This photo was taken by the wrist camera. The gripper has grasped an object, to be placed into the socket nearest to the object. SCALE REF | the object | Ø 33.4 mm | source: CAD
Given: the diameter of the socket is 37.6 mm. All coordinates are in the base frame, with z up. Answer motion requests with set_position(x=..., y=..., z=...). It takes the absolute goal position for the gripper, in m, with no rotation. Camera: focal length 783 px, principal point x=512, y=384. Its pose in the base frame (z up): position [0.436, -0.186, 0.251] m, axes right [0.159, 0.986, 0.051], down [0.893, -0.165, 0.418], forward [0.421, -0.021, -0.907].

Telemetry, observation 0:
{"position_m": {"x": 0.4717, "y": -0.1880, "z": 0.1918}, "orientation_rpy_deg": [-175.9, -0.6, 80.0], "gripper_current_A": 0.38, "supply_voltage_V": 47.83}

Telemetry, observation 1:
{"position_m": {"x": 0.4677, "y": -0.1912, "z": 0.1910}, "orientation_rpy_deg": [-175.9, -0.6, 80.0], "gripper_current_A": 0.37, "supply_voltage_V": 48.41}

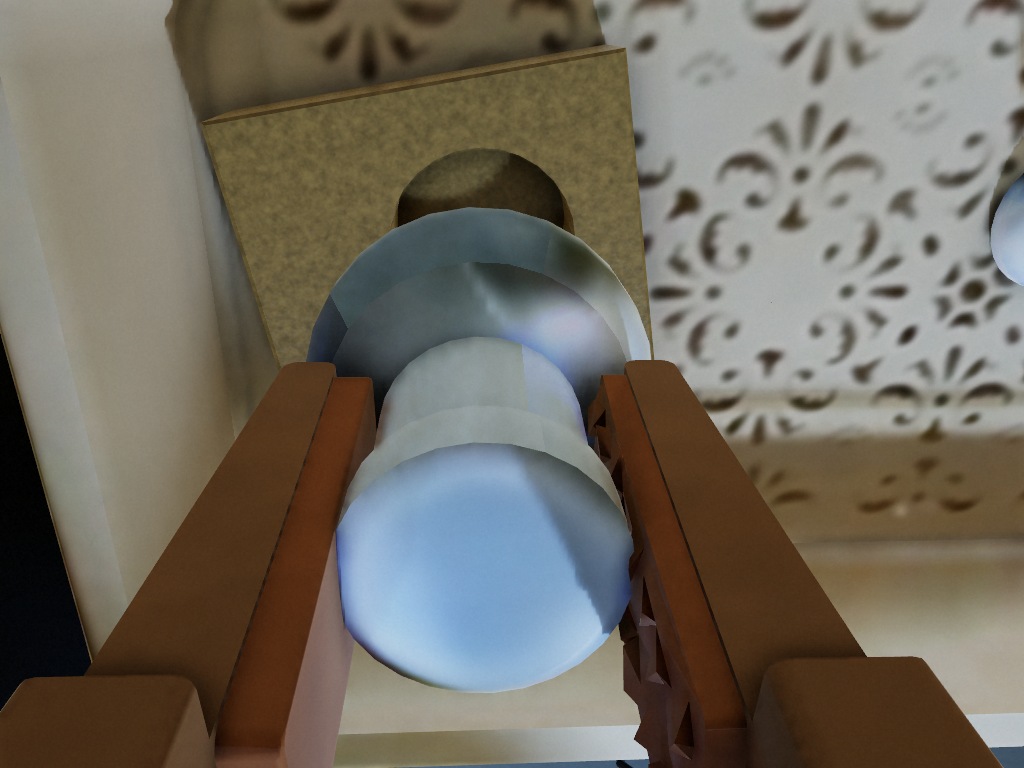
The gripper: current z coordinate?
0.1910 m
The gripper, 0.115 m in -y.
set_position(x=0.4677, y=-0.3062, z=0.1910)
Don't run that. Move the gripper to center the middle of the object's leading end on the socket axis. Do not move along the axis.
set_position(x=0.4763, y=-0.1911, z=0.1910)
